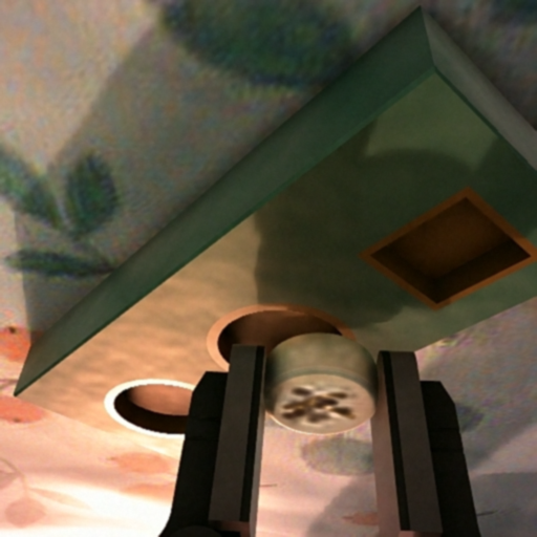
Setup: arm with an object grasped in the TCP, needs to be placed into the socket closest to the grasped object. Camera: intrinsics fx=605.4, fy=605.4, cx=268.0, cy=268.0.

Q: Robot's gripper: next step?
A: Tilt the object's tail end 6° to the far side, pivoting on its leading end. Move the object 9 mm left. Then guide it straight in.
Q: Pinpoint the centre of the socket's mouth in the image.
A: (281, 348)
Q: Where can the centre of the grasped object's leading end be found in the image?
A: (319, 366)
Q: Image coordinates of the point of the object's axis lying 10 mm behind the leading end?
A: (320, 405)
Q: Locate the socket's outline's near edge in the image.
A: (280, 310)
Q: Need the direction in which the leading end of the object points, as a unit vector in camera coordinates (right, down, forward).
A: [0.06, -0.68, 0.73]
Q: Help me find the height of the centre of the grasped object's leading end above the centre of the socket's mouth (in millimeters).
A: 5
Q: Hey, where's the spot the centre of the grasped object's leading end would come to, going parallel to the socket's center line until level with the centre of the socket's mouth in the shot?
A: (319, 347)
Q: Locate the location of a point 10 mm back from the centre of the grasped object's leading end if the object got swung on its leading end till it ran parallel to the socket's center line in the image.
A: (320, 408)
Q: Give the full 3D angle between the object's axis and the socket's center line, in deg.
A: 6
